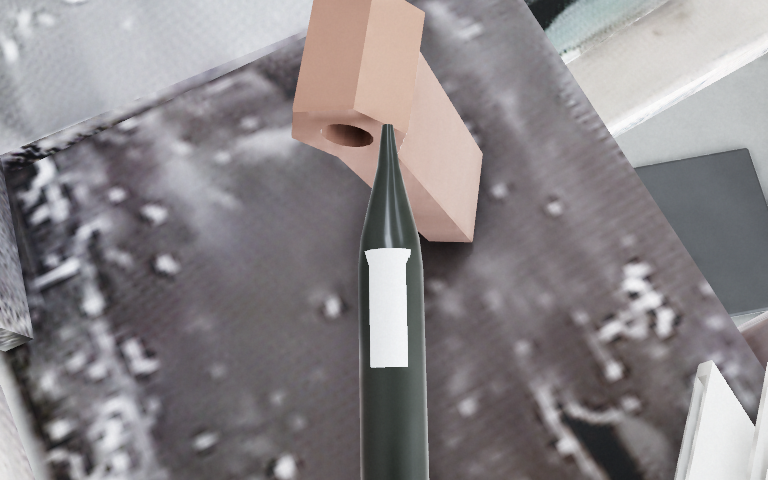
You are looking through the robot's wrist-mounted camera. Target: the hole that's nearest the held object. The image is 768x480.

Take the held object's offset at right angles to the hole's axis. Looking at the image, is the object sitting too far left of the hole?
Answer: No
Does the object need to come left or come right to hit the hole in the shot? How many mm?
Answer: Left, 5.5 mm
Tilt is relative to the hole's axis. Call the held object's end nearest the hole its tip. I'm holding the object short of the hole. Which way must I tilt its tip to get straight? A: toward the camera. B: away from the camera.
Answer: B
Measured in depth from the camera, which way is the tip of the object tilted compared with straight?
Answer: Toward the camera
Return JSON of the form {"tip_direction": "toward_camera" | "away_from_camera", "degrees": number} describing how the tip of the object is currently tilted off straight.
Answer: {"tip_direction": "toward_camera", "degrees": 5}
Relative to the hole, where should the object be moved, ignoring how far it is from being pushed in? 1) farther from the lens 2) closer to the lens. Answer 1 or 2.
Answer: 1
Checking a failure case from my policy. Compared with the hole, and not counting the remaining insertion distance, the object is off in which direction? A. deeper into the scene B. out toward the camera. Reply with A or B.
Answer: B
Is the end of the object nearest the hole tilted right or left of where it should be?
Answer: left
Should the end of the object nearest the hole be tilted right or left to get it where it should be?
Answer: right
